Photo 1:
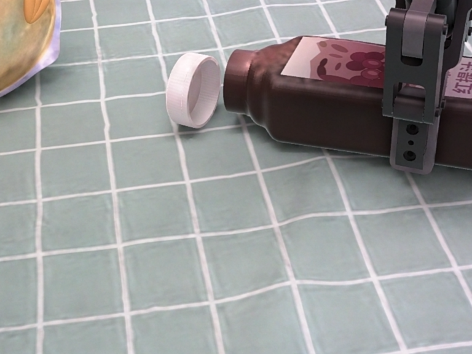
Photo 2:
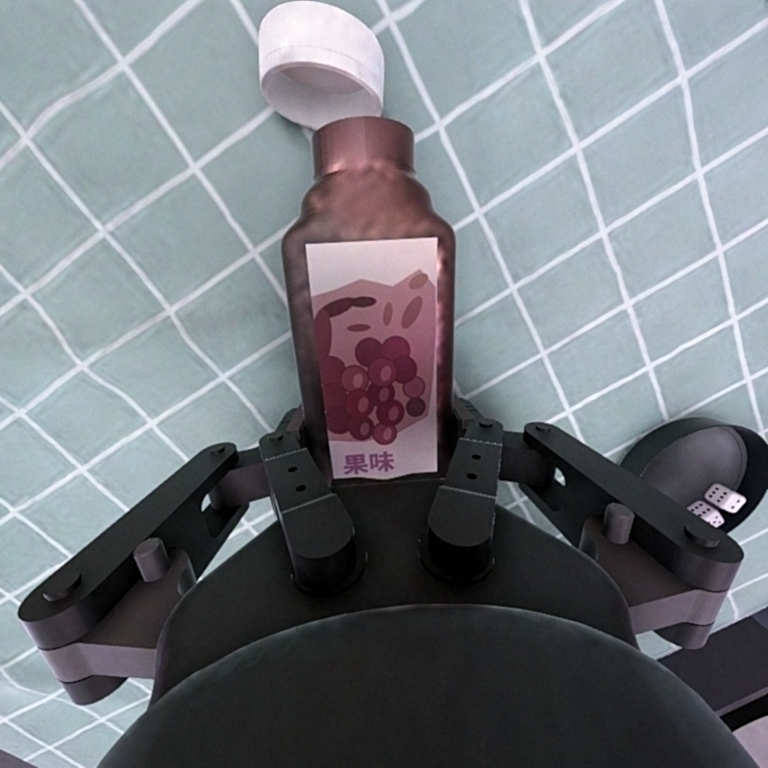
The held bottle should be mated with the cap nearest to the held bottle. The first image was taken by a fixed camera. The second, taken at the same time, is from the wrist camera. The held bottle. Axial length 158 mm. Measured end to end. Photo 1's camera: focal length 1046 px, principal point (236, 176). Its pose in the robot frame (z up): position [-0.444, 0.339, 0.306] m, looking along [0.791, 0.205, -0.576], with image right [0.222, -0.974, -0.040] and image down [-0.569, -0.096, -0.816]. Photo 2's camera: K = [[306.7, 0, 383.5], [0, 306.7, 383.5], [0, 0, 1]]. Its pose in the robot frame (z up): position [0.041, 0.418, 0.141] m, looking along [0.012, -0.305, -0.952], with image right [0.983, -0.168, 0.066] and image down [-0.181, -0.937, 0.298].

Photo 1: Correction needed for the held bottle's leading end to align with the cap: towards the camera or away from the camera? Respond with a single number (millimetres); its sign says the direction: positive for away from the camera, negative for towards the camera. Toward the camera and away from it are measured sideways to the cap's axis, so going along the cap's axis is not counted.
-10.3
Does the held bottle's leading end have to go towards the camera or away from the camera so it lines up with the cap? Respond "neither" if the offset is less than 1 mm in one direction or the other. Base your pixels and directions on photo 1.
Towards
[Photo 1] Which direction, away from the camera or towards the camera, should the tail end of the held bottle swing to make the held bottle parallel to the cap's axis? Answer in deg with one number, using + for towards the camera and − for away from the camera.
6
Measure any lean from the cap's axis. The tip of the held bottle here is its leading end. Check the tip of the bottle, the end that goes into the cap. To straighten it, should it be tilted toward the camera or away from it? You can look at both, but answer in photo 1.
Away from it
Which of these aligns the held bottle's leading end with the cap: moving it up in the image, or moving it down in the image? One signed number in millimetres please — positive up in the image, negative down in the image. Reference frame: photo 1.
-10.0
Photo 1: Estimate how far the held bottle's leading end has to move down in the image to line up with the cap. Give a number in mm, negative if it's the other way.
10.0
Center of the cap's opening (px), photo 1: (204, 92)
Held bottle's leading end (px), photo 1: (233, 80)
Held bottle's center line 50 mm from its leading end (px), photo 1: (319, 91)
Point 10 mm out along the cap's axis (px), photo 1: (220, 96)
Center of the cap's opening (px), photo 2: (323, 103)
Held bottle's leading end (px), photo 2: (362, 143)
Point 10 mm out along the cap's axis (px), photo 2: (323, 137)
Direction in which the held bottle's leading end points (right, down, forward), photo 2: [-0.06, -0.96, -0.29]
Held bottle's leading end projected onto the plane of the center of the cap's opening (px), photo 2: (364, 104)
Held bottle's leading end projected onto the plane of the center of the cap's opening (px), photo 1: (216, 76)
